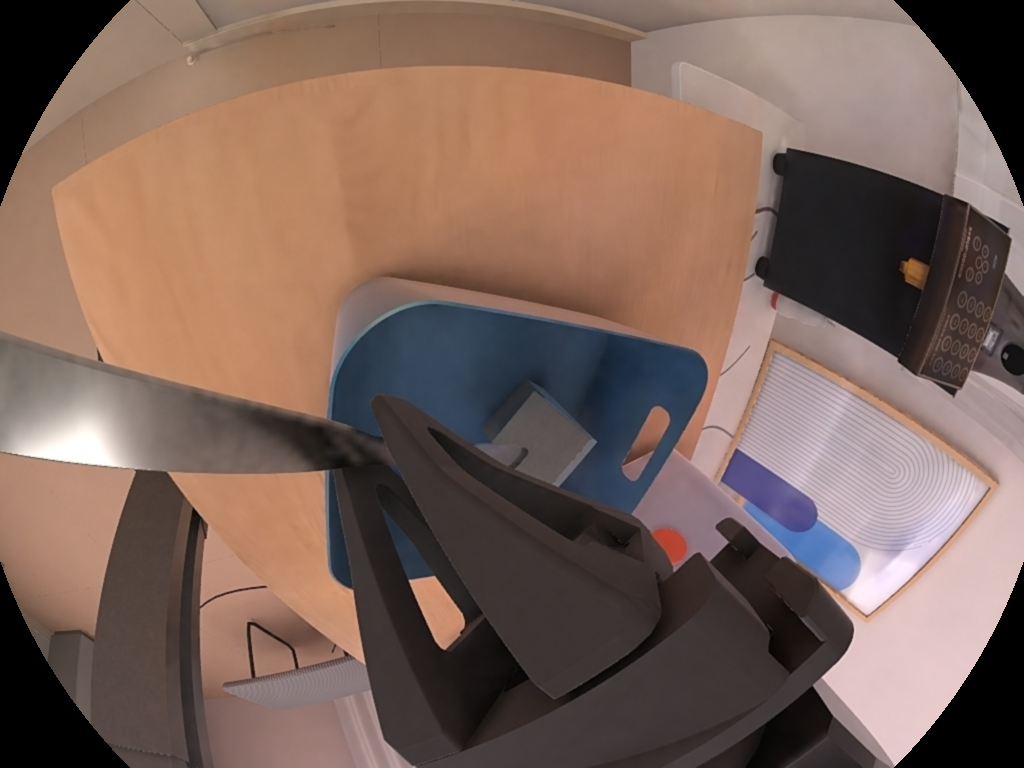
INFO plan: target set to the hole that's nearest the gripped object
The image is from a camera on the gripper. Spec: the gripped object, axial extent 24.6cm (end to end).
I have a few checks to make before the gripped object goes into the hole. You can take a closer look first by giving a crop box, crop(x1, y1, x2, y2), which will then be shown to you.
crop(460, 380, 570, 490)
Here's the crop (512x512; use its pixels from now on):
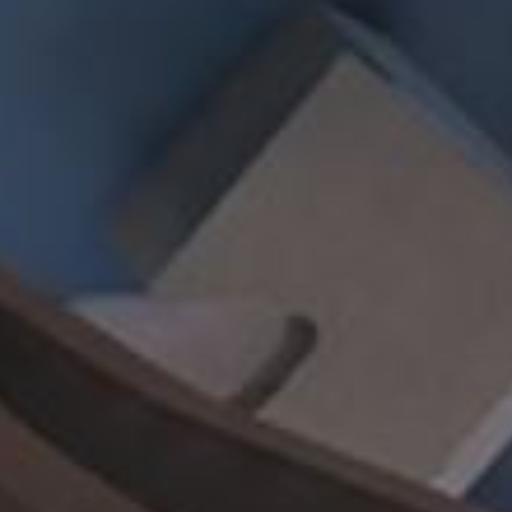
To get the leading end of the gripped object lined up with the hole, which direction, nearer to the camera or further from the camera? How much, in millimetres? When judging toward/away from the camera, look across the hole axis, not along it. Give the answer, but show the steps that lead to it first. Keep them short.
Leading end at (254, 354), hole at (270, 364)
Gap along the axis ≈ 33.9 mm
Pushed straight in, it lands at (330, 358)
Its miss has a component of 59.7 px nearer to the camera
Scale that way ≈ 7.25 px/mm
Offset = 59.7 / 7.25 = 8.2 mm
Answer: Further, 8.2 mm
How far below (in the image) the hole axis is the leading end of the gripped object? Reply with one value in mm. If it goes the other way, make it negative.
-1.2
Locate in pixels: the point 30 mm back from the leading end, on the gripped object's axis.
(158, 353)
